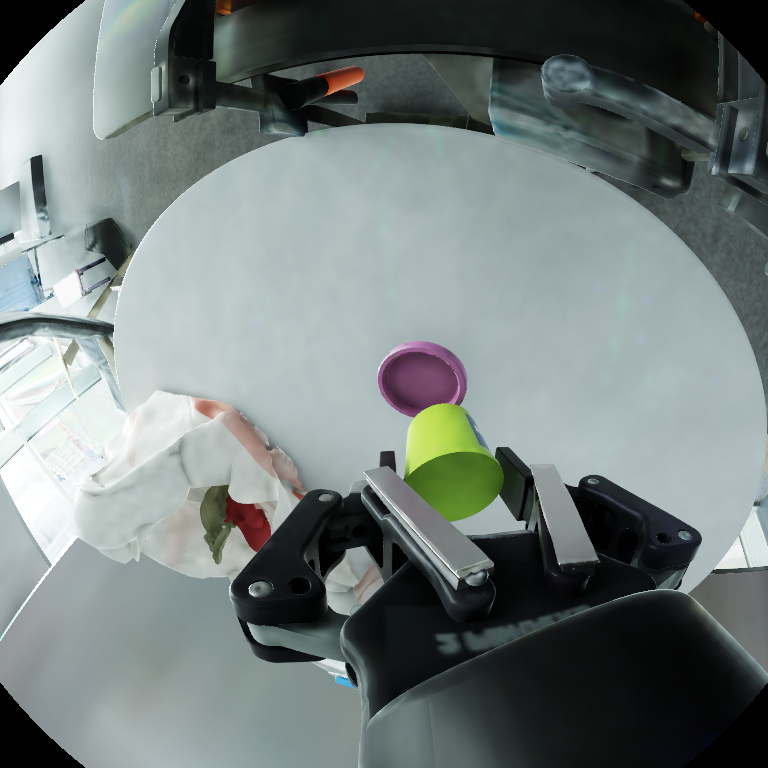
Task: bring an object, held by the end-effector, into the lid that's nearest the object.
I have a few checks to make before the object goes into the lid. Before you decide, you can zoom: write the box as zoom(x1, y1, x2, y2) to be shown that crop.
zoom(330, 310, 520, 500)
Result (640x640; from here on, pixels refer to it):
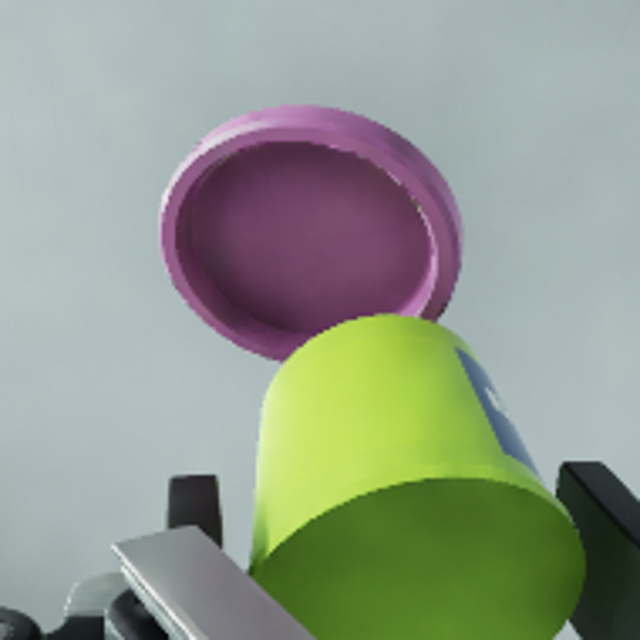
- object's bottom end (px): [373, 404]
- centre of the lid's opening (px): [302, 254]
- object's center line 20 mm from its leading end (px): [394, 480]
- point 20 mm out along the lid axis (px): [269, 327]
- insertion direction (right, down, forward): [0.32, -0.54, 0.78]
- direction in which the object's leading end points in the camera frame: [-0.01, -0.45, 0.89]
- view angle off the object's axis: 36°
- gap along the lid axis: 8.0 mm
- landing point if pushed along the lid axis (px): [382, 374]
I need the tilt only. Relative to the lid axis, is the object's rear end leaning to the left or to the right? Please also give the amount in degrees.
18° right
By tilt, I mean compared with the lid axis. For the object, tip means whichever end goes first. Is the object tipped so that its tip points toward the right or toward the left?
Its tip points toward the left.
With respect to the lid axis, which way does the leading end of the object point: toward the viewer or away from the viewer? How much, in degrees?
12° away
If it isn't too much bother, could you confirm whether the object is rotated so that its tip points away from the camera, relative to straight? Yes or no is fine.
Yes
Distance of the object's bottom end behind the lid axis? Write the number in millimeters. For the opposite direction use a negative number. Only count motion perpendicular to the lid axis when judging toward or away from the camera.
18.1
